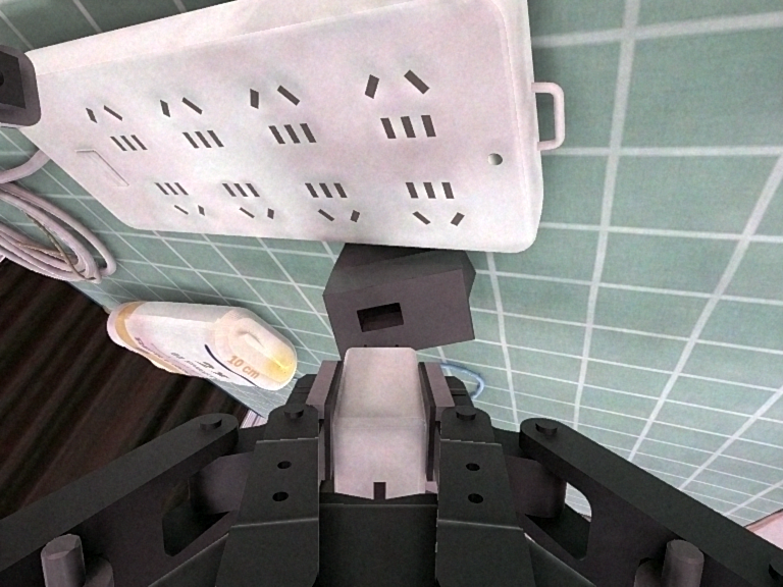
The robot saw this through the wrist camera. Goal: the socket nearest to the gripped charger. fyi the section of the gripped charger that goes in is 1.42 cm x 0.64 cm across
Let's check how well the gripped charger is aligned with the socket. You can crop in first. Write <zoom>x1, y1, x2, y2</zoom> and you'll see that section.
<zoom>300, 240, 510, 450</zoom>
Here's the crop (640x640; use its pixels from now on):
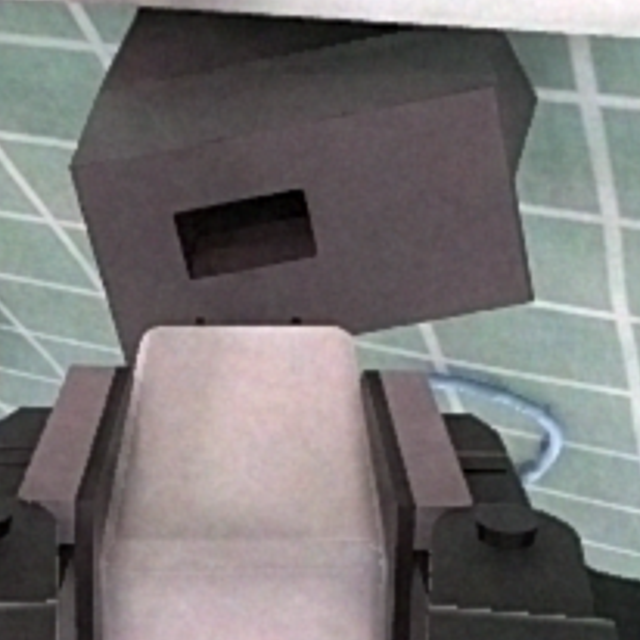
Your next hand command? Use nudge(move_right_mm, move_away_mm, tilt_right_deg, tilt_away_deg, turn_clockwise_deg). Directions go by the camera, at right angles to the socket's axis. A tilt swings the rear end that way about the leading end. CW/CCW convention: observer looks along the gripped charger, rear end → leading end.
nudge(-1.1, -10.1, -1, 5, -13)
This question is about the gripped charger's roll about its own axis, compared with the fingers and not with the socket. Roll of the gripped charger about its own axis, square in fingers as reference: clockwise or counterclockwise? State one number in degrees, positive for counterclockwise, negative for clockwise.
+1
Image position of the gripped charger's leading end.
[247, 338]
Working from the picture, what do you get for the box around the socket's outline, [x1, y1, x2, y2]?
[171, 187, 319, 281]
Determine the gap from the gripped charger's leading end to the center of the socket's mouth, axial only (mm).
10.8
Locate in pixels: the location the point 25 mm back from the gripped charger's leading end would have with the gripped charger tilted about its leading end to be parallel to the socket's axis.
[242, 443]
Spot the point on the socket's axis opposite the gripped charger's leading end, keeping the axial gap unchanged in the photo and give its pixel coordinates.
[243, 269]
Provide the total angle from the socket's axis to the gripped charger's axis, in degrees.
5
